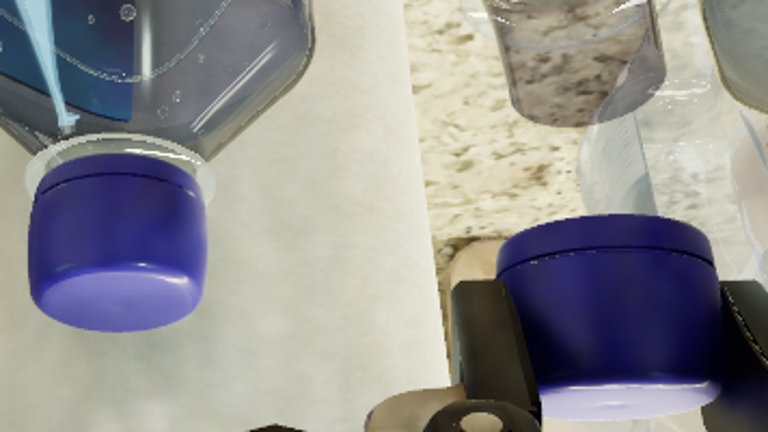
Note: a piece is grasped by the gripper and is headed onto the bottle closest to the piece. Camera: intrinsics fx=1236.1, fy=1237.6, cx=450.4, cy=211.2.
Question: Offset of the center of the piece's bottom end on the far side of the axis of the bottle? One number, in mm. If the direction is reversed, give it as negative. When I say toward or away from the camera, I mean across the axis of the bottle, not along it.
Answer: 2.2
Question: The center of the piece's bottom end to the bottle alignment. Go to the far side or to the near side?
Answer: Near side
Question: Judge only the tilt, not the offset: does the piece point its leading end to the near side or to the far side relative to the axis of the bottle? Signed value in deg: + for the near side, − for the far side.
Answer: 8
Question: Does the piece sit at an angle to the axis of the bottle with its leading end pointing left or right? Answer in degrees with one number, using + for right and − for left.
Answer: 7
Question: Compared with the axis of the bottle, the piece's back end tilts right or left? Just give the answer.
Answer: Left
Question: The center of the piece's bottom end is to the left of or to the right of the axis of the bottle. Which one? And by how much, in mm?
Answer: 2.5 mm left
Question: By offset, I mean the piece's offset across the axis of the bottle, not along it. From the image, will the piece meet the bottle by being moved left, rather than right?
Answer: No
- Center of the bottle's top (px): (587, 85)
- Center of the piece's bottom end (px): (602, 246)
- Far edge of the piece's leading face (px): (610, 274)
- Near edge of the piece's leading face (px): (592, 213)
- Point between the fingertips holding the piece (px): (601, 343)
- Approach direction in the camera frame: [-0.12, -0.87, 0.47]
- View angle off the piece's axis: 73°
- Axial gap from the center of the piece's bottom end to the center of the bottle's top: 24.7 mm
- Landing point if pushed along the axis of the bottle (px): (572, 96)
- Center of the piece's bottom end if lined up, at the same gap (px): (619, 236)
